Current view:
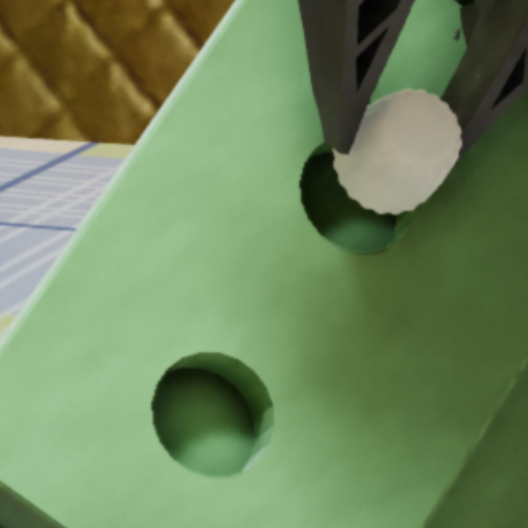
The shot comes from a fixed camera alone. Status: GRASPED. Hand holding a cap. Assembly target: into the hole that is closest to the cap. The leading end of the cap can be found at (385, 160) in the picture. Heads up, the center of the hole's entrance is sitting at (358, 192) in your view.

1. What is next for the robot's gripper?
Shift the cap 1.7 mm down in the image. Then slide it straight in.
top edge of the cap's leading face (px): (384, 107)
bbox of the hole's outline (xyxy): [300, 133, 416, 252]
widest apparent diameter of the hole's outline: 124 px
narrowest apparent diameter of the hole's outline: 111 px
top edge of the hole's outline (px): (357, 133)
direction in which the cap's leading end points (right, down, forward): [-0.28, 0.23, 0.93]
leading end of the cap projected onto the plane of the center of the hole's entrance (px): (361, 181)
